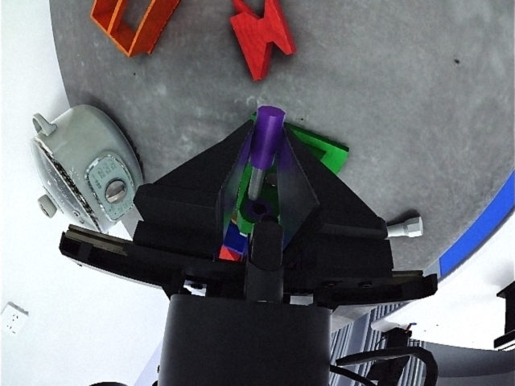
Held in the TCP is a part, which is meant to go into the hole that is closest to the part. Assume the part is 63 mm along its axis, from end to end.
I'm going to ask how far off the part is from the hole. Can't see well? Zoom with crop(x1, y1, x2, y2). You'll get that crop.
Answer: crop(190, 140, 290, 240)
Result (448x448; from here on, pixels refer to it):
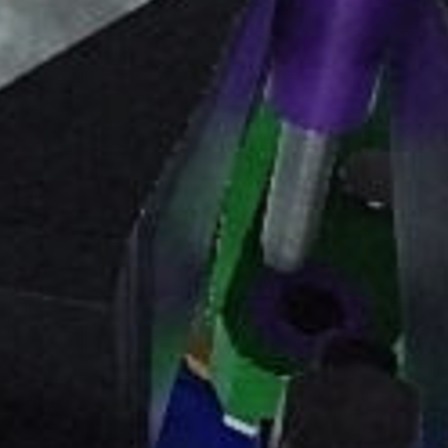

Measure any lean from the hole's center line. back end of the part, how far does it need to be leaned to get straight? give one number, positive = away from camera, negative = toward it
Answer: -5°

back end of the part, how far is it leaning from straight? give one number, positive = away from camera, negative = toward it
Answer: +5°

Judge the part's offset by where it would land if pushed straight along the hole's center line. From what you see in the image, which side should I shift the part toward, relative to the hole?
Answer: The right

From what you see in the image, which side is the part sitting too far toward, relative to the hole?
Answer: The left

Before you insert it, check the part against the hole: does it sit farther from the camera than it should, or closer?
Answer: Farther

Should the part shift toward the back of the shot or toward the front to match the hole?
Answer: Toward the front
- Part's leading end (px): [283, 259]
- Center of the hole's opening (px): [310, 311]
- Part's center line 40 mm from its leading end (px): [332, 33]
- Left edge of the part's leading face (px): [262, 254]
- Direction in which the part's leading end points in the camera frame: [-0.17, 0.74, 0.66]
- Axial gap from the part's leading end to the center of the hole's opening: 2 mm
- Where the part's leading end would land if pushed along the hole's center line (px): [282, 268]
